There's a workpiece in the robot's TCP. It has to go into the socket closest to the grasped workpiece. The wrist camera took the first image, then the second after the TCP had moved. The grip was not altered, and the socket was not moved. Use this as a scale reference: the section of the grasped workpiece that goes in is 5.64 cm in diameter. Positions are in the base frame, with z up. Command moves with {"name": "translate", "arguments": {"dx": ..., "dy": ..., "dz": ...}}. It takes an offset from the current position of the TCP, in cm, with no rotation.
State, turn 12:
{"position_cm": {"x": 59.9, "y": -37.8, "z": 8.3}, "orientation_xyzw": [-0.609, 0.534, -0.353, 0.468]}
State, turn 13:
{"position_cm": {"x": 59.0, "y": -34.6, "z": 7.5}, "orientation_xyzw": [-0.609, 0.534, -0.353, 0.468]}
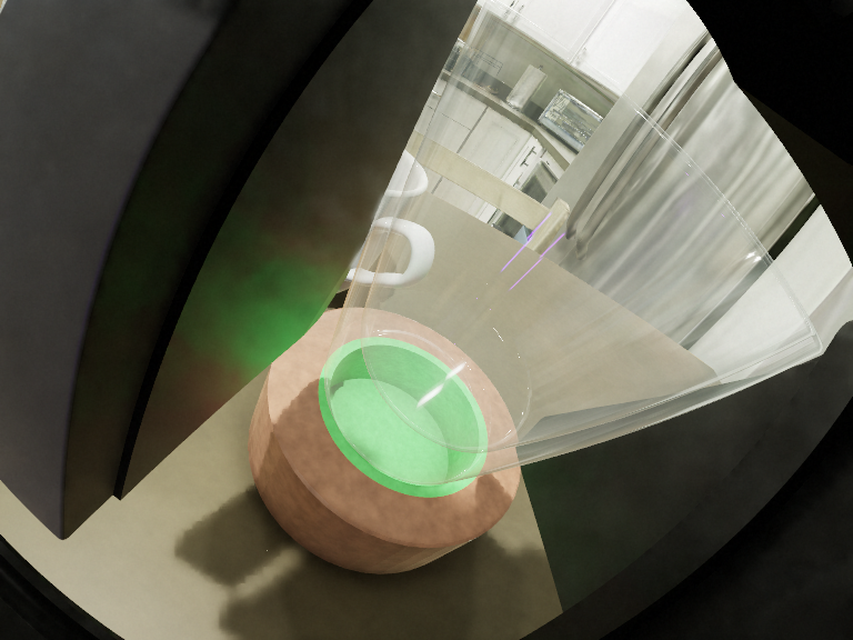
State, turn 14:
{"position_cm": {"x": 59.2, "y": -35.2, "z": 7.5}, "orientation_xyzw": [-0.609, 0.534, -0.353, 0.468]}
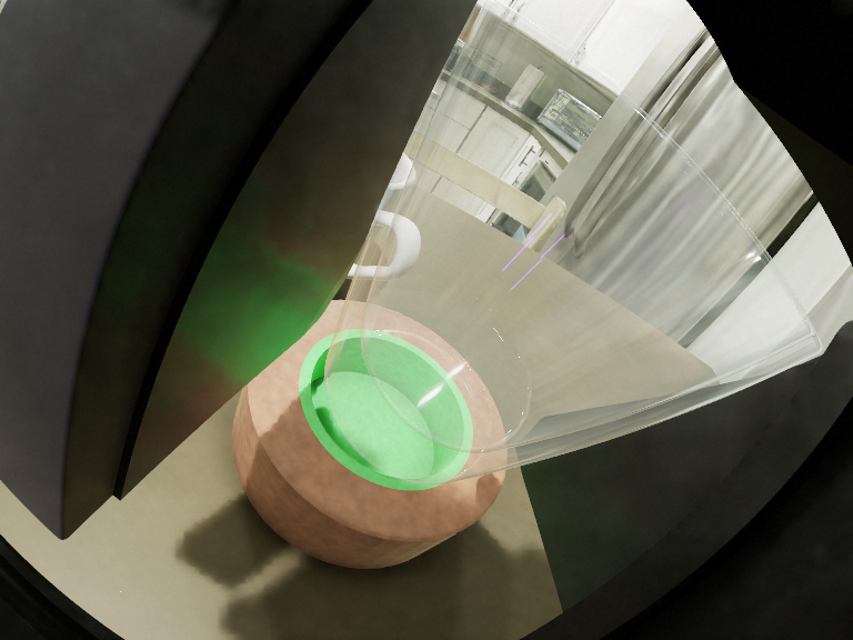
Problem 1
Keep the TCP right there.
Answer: {"name": "translate", "arguments": {"dx": 0.0, "dy": 0.0, "dz": 0.0}}
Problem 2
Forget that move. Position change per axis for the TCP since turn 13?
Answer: {"x": 0.2, "y": -0.6, "z": 0.0}
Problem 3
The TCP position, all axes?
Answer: {"x": 59.2, "y": -35.2, "z": 7.5}
